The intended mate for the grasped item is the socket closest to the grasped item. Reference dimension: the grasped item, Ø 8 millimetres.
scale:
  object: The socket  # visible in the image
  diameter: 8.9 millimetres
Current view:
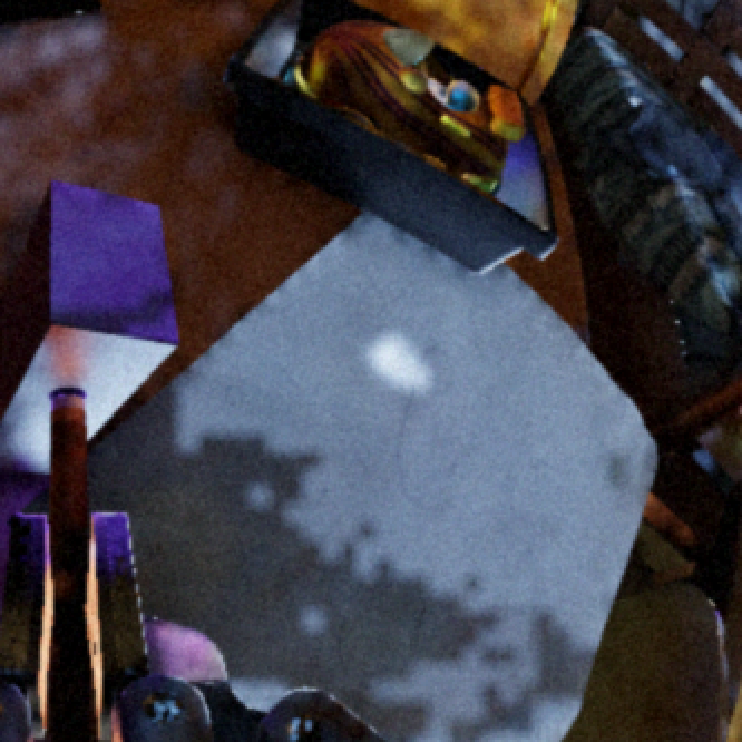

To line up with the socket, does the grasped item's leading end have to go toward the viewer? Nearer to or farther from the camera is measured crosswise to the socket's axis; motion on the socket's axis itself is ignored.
No
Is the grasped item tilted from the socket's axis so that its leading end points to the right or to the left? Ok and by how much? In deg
Right, 1°
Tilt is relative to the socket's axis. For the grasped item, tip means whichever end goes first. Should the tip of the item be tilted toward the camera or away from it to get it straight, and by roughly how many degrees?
Away from the camera, 4°
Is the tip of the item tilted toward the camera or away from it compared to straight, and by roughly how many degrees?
Toward the camera, 4°
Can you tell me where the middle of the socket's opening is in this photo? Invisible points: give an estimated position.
(67, 396)
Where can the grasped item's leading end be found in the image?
(68, 400)
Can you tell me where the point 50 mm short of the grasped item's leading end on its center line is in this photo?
(69, 632)
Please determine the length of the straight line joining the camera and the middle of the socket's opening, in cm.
12.6 cm
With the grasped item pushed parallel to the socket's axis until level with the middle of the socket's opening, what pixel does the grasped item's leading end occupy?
(68, 392)
